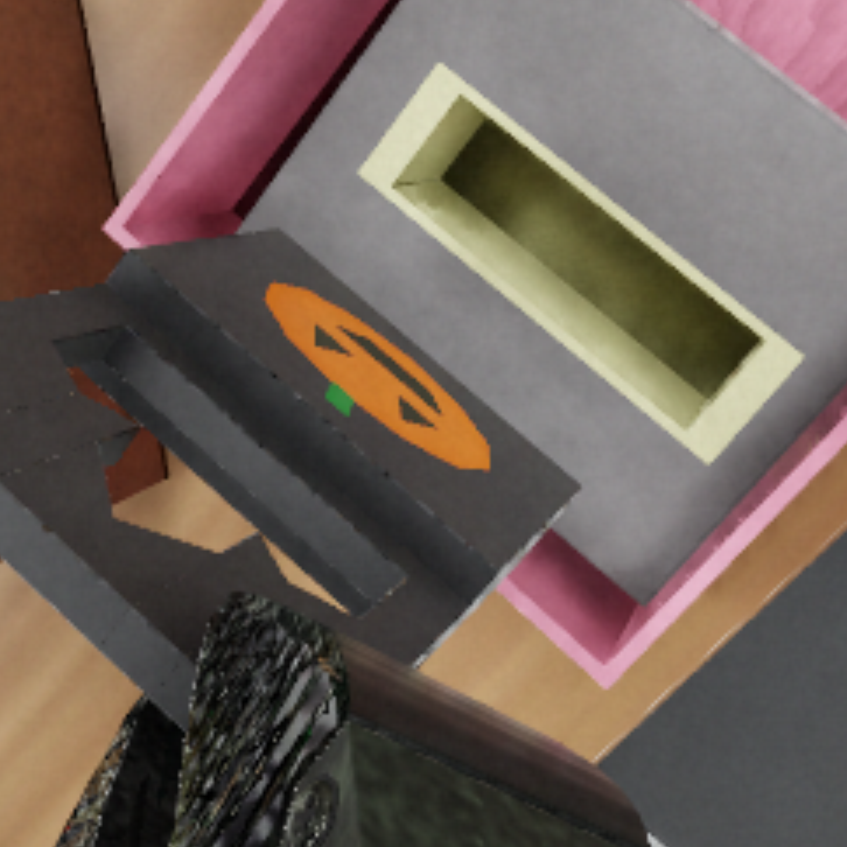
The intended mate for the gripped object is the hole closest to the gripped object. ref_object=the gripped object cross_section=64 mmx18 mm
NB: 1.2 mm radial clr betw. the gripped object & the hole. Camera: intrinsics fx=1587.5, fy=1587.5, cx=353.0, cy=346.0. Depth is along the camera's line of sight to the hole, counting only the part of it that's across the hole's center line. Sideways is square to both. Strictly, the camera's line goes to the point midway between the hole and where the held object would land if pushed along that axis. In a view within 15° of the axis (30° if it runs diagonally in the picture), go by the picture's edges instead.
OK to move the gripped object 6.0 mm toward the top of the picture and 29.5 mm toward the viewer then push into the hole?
Yes. It's already straight, so go ahead.
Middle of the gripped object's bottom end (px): (394, 396)
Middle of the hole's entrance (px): (572, 261)
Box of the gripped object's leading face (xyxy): [217, 226, 583, 569]
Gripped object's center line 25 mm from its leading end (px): (340, 422)
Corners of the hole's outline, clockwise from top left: (460, 93), (766, 341), (686, 432), (390, 186)
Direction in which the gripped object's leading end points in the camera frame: [0.34, -0.12, 0.93]
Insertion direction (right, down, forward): [0.33, -0.14, 0.93]
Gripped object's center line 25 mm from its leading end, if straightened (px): (342, 425)
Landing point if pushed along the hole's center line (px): (443, 368)
